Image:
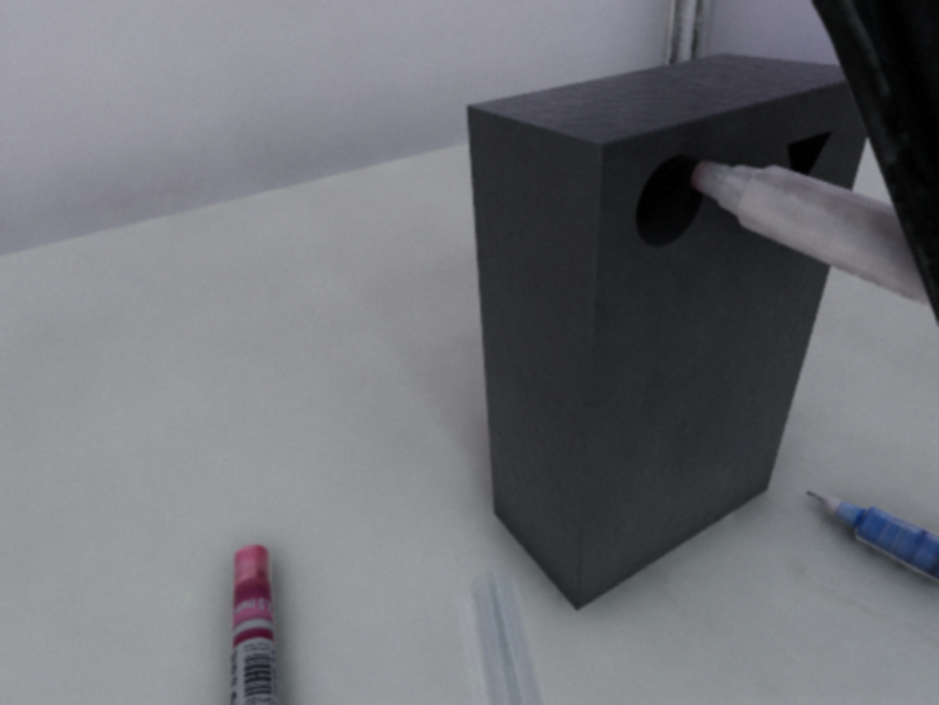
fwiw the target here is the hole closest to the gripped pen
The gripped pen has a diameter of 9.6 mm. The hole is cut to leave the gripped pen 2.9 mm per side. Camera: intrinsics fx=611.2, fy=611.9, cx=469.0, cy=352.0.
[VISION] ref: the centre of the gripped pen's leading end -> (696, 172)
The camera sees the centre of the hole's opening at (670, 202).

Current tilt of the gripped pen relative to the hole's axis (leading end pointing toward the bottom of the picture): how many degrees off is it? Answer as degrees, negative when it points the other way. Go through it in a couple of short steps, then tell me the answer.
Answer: Leading end at (696, 172)
30 mm back along its center line: (872, 240)
If it were straight, that would be at (880, 226)
The difference has a component of 16.0 px toward the bottom of the picture
At about 8.48 px/mm, that's 16.0 / 8.48 = 1.9 mm
Its tail end leans asin(1.9 / 30) = 4° that way, so its leading end points toward the top of the picture
Answer: -4

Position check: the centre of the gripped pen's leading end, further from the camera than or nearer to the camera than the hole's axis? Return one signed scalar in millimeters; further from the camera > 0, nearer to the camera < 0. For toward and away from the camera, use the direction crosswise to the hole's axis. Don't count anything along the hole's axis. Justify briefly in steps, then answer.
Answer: Leading end at (696, 172), hole at (670, 202)
Gap along the axis ≈ 1.0 mm
Pushed straight in, it lands at (691, 171)
Its miss has a component of 7.7 px further from the camera
Scale that way ≈ 3.83 px/mm
Offset = 7.7 / 3.83 = 2.0 mm
Answer: 2.0

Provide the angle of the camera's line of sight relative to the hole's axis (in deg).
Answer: 51

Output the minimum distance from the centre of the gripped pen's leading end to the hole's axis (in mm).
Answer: 5.9
